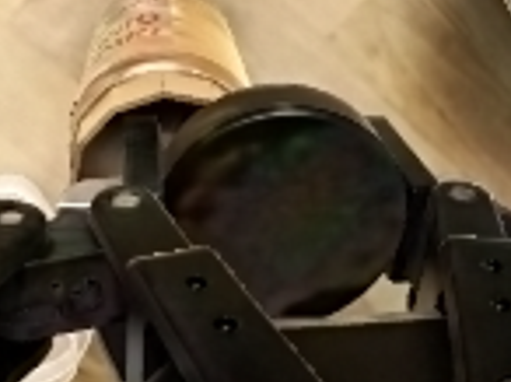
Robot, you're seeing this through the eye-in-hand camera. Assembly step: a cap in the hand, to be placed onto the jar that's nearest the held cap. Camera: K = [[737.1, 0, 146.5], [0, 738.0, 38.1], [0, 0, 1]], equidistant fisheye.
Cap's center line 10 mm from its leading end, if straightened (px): [281, 218]
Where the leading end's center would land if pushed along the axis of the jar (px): [266, 174]
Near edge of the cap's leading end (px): [253, 83]
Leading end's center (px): [273, 193]
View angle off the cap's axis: 31°
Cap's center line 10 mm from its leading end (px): [281, 218]
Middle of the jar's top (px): [170, 184]
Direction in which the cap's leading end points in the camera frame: [0.00, -0.29, 0.96]
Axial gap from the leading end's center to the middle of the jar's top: 8.2 mm
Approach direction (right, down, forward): [-0.01, -0.29, 0.96]
